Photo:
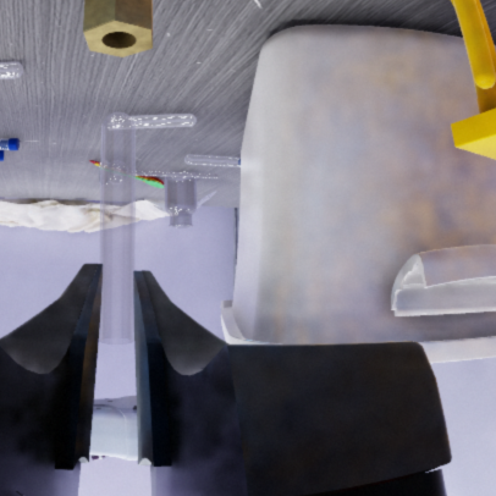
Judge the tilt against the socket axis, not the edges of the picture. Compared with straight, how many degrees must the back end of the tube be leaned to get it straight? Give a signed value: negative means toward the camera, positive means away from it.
-4°
